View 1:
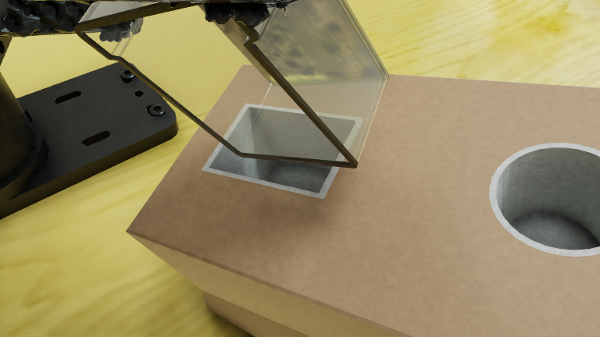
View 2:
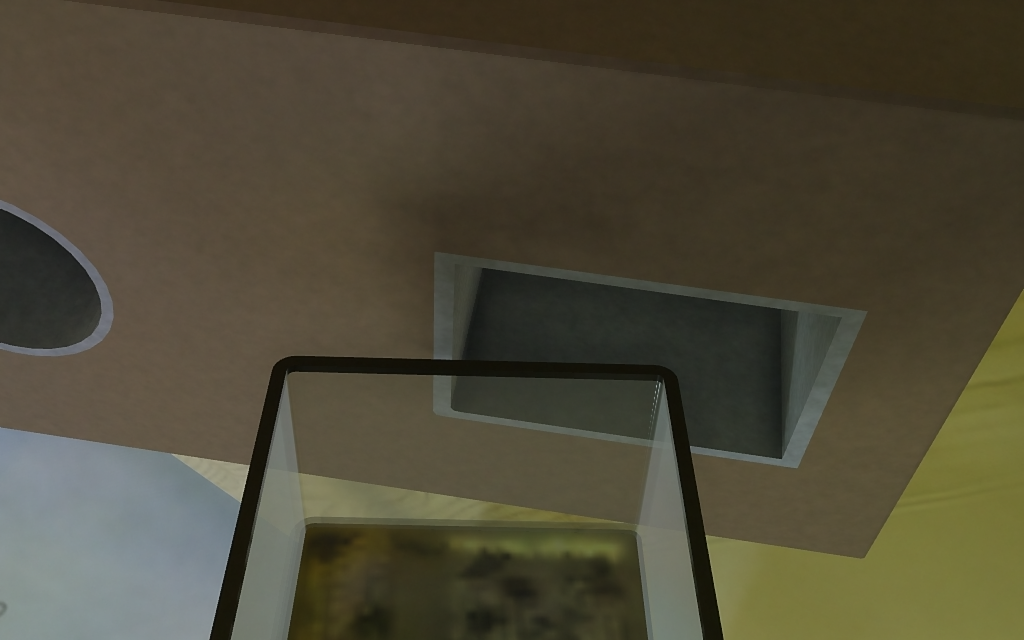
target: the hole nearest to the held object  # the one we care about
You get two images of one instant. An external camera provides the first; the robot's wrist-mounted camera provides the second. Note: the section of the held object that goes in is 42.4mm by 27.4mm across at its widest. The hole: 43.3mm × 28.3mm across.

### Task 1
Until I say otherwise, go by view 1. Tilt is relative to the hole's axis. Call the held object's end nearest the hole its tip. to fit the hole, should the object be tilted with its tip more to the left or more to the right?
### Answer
left
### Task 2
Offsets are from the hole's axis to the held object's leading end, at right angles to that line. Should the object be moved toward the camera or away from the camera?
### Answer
away from the camera
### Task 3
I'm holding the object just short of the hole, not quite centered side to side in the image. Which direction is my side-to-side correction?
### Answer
Leftward.
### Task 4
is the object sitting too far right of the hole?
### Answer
yes
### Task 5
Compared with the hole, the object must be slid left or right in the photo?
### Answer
Left
